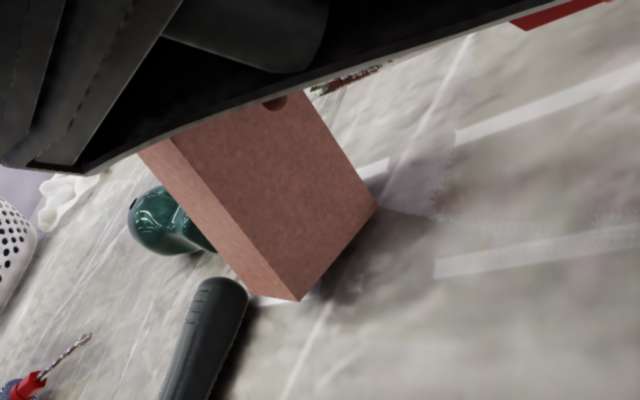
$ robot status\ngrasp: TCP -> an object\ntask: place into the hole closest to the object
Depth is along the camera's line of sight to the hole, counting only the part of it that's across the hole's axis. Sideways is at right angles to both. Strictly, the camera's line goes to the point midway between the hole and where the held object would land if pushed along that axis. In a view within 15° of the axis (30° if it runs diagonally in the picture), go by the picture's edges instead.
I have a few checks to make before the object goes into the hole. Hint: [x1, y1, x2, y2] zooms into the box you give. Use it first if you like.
[220, 50, 340, 170]
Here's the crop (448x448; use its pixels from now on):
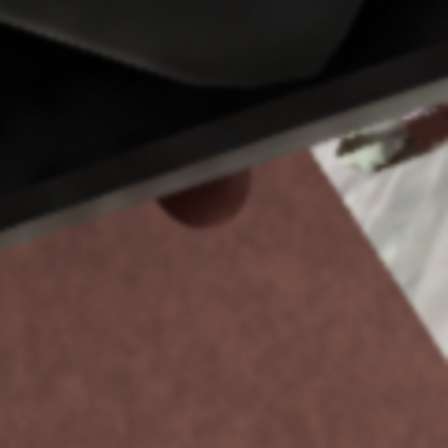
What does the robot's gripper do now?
Swing the object's back end 3° down in the image, pivoting on its leading end. Move the object 3.0 mm up in the image. Then push it straight in.
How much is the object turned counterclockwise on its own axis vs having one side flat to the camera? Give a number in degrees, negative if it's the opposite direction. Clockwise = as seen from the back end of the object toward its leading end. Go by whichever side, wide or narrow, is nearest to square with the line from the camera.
15
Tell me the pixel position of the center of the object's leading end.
(341, 155)
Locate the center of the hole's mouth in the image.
(197, 164)
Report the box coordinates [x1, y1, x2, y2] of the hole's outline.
[140, 99, 251, 228]
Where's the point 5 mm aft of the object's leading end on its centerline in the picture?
(384, 136)
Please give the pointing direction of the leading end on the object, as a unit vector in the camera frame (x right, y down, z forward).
[-0.60, 0.10, 0.79]
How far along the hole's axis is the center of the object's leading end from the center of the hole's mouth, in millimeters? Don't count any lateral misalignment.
15.6 mm
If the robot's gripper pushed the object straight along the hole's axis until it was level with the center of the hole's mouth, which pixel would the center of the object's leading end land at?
(220, 198)
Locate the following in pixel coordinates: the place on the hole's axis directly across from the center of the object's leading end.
(316, 117)
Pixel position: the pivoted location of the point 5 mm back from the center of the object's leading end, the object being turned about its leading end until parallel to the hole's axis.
(384, 139)
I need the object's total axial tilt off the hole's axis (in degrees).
3°
